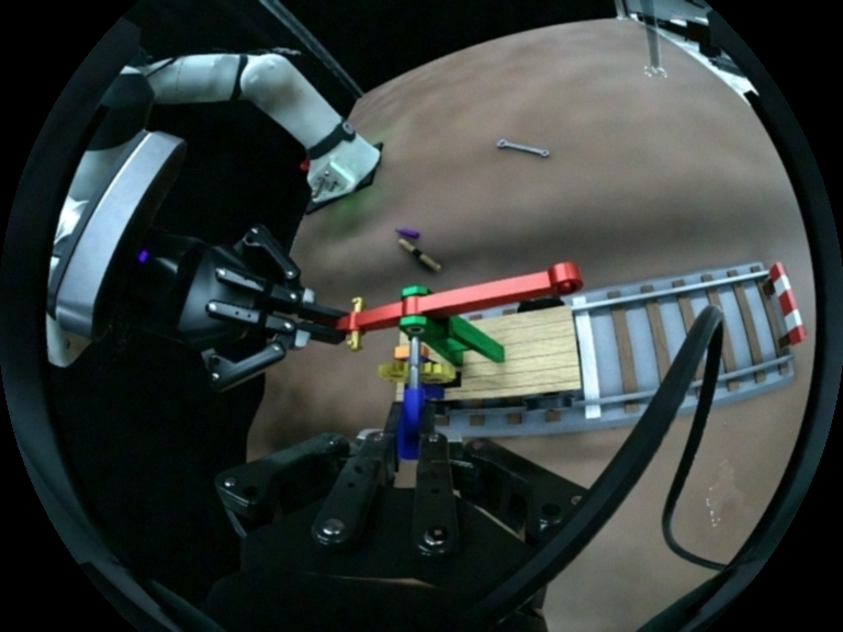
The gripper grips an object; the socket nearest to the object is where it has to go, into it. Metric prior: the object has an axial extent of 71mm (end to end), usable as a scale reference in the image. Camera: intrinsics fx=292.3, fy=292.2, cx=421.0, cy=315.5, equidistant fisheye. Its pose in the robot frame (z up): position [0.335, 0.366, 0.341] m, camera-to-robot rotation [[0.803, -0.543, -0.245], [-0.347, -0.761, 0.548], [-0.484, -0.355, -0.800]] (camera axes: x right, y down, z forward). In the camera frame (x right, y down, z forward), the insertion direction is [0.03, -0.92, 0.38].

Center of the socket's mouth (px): (415, 329)
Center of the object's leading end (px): (415, 338)
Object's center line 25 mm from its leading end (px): (414, 379)
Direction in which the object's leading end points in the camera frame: [0.02, -0.94, 0.35]
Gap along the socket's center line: 8.3 mm
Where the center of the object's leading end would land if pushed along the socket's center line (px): (416, 325)
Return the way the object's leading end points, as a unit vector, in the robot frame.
[0.44, 0.90, 0.04]
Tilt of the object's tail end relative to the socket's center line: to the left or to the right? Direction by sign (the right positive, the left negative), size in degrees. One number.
+1
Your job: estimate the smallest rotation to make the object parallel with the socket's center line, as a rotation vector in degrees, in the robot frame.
[-2, 1, 0]
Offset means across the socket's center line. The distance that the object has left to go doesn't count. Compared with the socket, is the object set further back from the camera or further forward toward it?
Further forward
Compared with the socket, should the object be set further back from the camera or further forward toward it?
Further back
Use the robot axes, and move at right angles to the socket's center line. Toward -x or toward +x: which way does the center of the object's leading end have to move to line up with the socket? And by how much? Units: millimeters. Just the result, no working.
4.1 mm -x
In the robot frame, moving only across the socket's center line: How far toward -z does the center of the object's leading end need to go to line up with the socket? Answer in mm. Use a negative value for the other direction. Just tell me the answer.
+7.2
